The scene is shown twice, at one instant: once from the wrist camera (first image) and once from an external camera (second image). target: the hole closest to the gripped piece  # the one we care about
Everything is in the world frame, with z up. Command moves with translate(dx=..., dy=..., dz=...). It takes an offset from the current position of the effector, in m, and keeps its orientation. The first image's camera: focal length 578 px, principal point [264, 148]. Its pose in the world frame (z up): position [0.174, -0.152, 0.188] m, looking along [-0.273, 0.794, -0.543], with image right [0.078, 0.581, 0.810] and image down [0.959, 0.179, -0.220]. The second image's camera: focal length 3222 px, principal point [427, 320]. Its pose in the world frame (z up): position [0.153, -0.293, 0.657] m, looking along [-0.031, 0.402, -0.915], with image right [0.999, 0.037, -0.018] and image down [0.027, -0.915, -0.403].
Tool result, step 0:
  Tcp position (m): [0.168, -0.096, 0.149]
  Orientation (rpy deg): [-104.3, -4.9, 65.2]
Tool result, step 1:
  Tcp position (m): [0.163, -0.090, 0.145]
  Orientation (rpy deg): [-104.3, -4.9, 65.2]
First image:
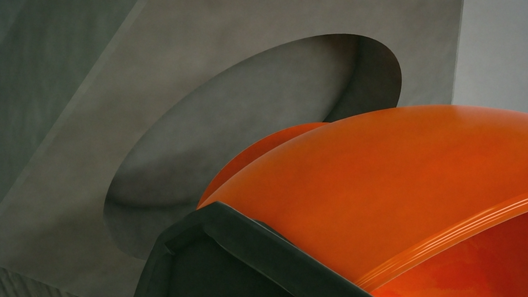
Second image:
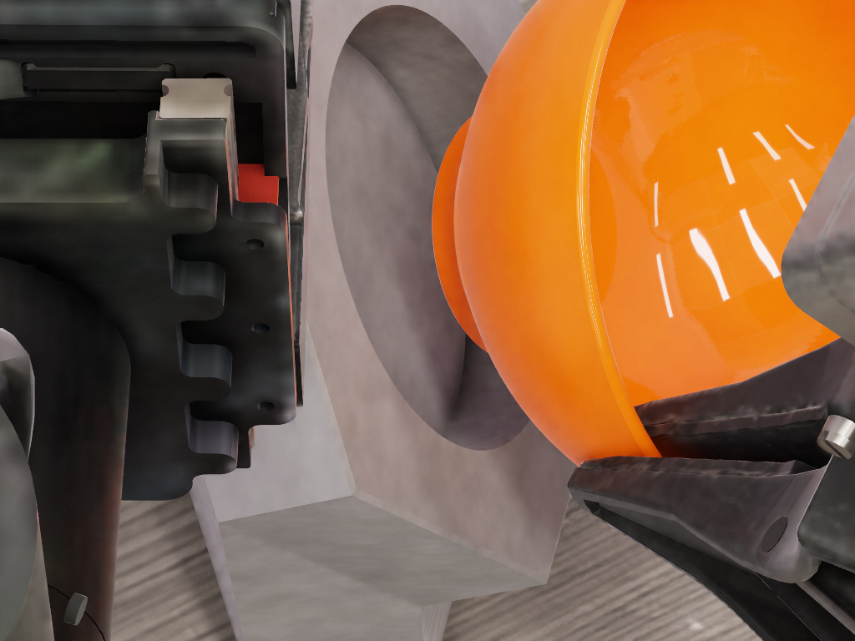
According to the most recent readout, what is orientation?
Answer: [-104.3, -4.9, 65.2]
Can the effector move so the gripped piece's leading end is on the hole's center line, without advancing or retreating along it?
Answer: translate(dx=0.001, dy=0.006, dz=-0.002)
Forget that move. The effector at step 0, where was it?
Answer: [0.168, -0.096, 0.149]
